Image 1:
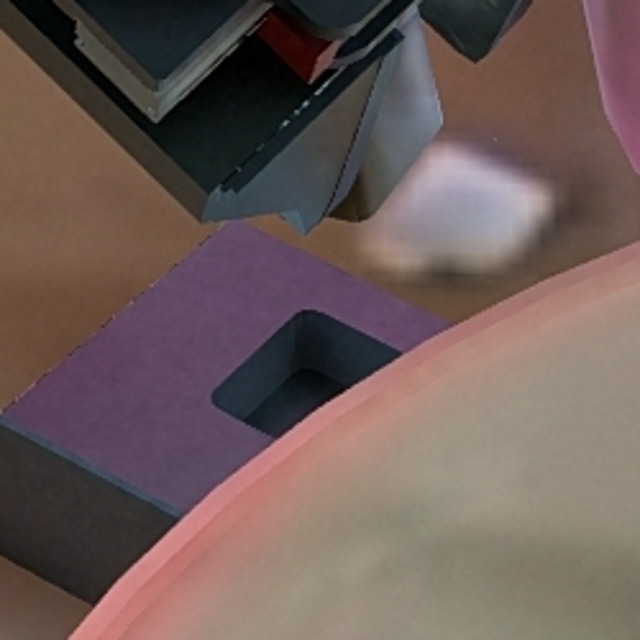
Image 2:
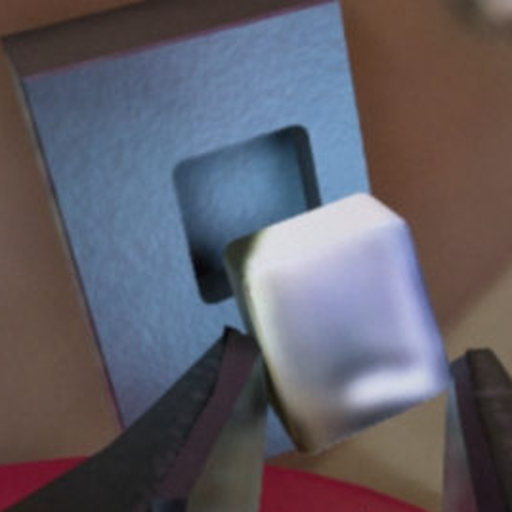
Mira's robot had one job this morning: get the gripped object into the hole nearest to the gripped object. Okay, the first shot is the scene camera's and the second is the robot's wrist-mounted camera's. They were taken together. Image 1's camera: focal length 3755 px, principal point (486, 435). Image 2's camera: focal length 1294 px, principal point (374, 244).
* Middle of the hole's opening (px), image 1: (338, 394)
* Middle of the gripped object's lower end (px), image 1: (323, 153)
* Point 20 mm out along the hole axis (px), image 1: (345, 256)
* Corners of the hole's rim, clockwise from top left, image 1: (198, 399), (306, 304), (475, 388), (371, 488)
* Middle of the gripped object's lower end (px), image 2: (322, 303)
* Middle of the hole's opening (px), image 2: (253, 216)
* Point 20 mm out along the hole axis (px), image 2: (298, 274)
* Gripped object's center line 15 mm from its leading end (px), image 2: (353, 336)
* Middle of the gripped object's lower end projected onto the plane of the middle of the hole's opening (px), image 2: (242, 201)
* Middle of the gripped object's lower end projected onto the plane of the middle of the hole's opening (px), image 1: (312, 389)
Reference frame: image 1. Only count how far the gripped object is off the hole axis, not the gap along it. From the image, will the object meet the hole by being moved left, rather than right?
No
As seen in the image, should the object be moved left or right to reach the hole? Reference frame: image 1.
Right
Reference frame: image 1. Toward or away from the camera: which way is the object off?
Away from the camera
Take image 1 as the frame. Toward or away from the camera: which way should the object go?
Toward the camera
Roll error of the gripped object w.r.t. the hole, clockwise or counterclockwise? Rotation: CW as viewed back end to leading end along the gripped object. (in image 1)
Counterclockwise
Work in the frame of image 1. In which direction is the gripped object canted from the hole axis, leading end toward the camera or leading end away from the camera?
Toward
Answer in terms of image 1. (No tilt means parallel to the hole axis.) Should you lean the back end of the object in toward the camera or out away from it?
toward
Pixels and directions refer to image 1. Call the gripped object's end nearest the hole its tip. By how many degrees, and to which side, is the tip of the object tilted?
13° to the right
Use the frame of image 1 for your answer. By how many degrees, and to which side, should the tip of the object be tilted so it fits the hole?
13° to the left
